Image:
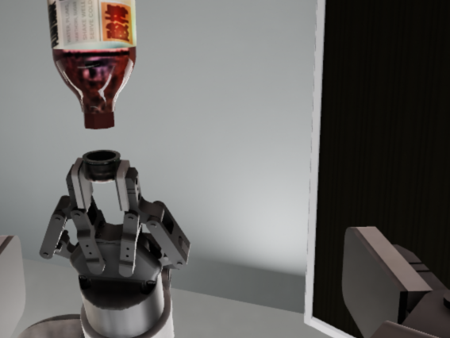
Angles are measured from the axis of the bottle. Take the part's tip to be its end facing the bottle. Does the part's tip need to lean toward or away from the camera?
It needs to lean away from the camera.
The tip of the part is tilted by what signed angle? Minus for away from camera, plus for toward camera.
+5°
